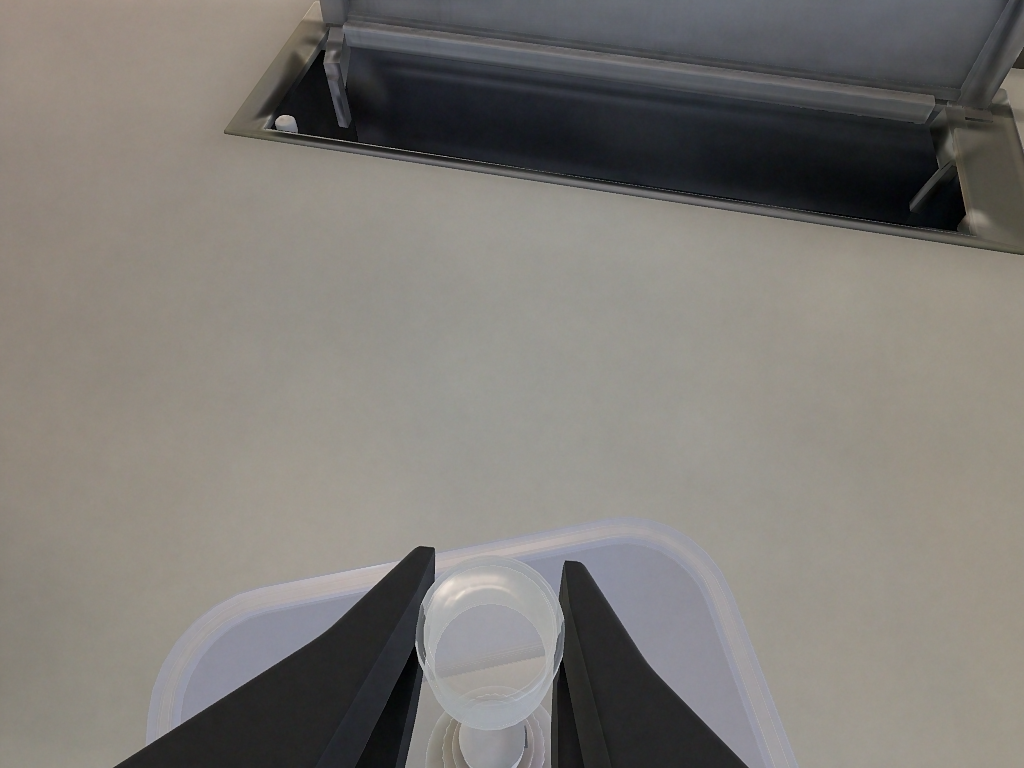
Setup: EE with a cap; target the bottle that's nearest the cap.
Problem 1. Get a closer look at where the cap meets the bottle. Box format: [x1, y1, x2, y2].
[320, 468, 620, 768]
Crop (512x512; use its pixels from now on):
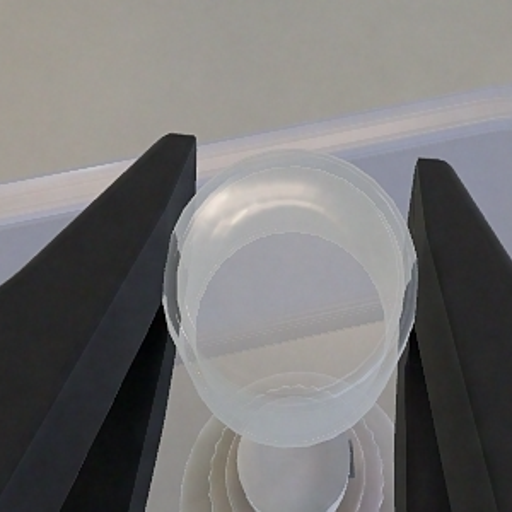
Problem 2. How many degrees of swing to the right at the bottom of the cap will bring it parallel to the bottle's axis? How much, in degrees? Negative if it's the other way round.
1
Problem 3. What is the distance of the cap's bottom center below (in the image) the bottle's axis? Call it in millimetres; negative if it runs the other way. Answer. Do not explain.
-8
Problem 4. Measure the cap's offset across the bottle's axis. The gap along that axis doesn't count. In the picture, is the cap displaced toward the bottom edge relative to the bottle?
No
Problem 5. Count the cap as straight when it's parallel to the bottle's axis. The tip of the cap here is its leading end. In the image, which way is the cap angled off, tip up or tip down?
Tip up
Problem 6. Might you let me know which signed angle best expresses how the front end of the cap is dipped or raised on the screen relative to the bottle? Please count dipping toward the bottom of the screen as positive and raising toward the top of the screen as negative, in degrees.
-2°
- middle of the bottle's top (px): (293, 456)
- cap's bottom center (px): (290, 330)
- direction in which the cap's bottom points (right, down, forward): [-0.03, 0.52, 0.85]
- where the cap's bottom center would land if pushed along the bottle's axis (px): (295, 385)
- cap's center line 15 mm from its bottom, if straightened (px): (287, 293)
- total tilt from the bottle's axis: 3°
